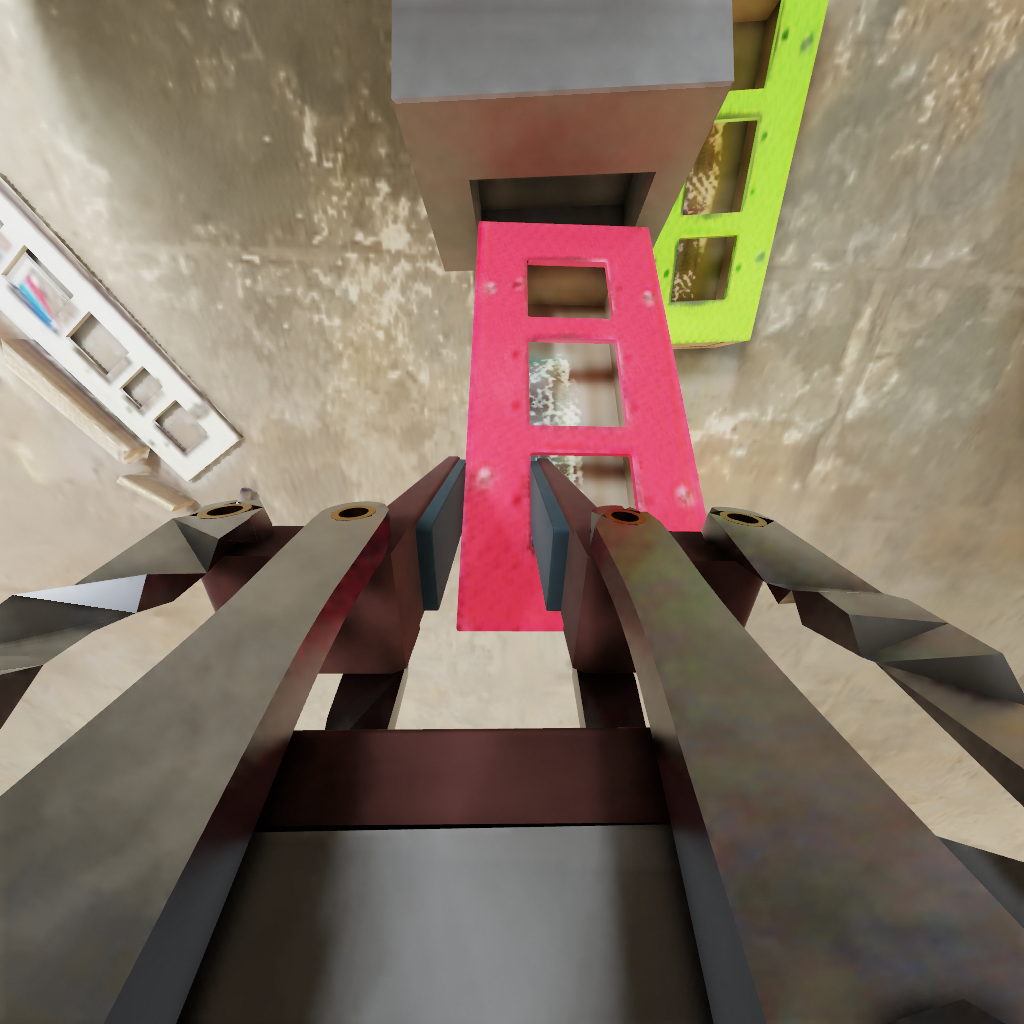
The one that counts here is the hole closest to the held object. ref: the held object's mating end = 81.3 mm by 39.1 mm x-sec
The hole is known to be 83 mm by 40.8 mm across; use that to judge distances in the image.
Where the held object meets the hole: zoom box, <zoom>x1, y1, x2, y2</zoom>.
<zoom>300, 70, 830, 600</zoom>
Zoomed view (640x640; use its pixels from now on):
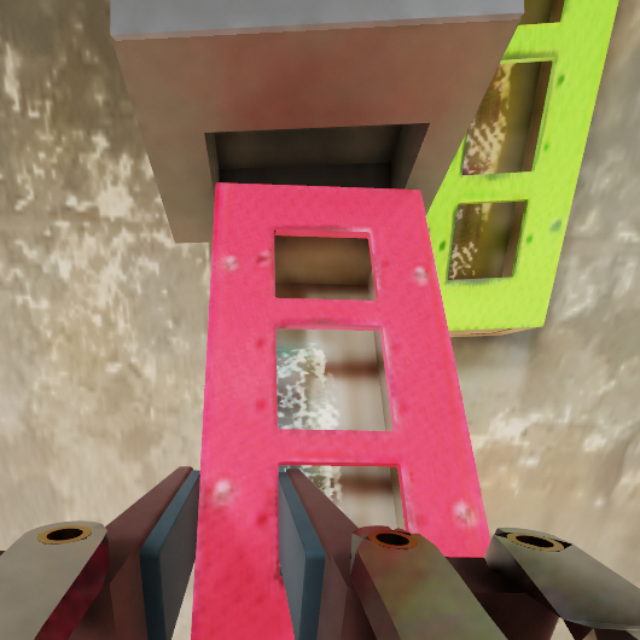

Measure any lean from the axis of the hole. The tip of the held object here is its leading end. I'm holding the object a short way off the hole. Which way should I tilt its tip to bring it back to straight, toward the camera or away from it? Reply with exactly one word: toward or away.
toward

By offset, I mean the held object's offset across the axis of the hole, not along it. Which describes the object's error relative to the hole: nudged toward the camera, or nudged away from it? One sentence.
It's nudged away from the camera.

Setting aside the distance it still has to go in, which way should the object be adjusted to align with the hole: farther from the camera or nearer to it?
Nearer

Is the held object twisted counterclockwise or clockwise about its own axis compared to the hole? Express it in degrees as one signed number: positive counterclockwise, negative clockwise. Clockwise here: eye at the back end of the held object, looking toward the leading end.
-3.5

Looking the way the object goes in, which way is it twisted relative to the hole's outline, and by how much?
Clockwise, 3.5°

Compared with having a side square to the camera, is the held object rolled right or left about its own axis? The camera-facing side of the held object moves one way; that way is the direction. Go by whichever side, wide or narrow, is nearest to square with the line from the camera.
right

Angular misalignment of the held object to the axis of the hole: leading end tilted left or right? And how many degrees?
1.9° left

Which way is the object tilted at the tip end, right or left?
Left
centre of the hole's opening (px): (309, 182)
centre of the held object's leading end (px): (310, 239)
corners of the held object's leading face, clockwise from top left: (215, 182), (420, 189), (384, 283), (222, 278)
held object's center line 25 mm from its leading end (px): (313, 280)
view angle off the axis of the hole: 44.9°
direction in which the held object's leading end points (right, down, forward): [0.00, -0.95, 0.30]
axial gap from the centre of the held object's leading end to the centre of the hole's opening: 17.7 mm
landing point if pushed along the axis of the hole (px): (310, 200)
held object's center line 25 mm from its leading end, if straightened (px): (311, 294)
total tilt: 16.1°
